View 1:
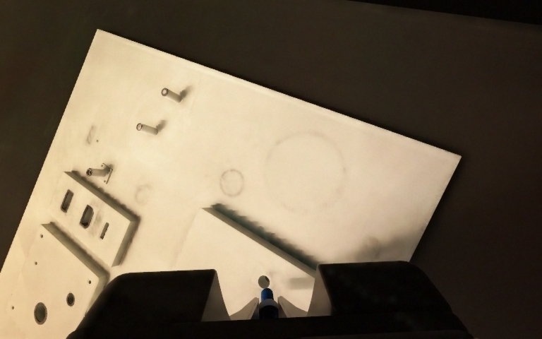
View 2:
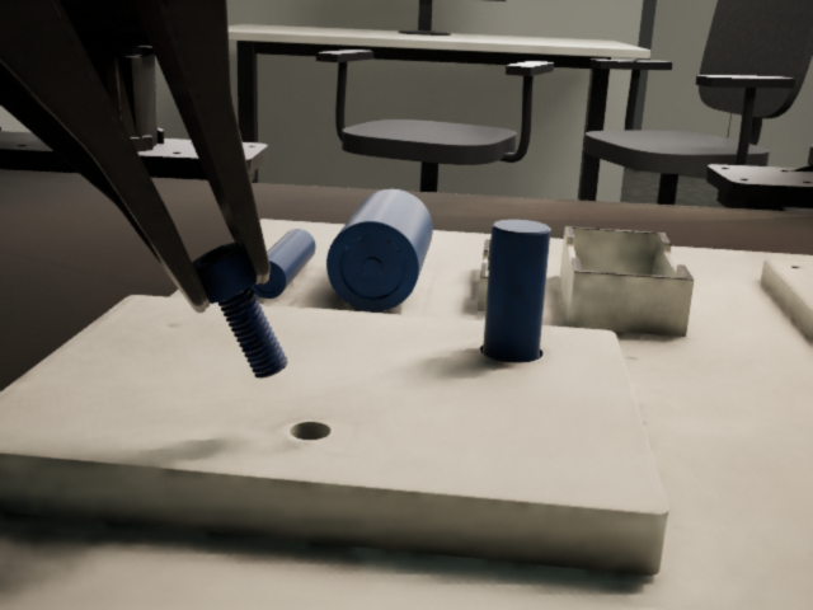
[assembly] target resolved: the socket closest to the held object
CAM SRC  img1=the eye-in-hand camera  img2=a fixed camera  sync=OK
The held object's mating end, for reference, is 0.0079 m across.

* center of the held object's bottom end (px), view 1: (266, 293)
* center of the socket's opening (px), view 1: (263, 282)
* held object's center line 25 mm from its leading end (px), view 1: (268, 313)
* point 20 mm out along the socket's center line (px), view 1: (252, 291)
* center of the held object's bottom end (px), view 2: (272, 369)
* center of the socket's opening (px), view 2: (310, 430)
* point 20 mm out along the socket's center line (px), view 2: (310, 345)
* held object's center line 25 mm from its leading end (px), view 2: (220, 267)
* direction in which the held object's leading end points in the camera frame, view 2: [0.37, 0.86, 0.36]
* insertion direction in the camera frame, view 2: [-0.04, 0.95, 0.31]
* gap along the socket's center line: 14.5 mm
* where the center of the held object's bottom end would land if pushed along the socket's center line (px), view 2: (272, 430)
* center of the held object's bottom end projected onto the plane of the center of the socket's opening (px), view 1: (274, 286)
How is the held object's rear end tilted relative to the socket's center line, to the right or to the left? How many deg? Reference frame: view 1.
right, 24°
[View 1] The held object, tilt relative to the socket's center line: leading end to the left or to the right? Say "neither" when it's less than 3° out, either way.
left
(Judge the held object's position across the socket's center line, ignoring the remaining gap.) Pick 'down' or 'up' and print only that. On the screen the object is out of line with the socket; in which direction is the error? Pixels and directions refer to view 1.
down
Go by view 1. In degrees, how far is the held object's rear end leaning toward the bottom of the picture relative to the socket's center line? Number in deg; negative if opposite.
+4
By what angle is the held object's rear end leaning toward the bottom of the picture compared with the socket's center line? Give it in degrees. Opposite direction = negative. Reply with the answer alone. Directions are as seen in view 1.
+4
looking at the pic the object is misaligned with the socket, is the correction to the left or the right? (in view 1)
to the left
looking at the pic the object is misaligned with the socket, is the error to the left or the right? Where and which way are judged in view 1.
to the right
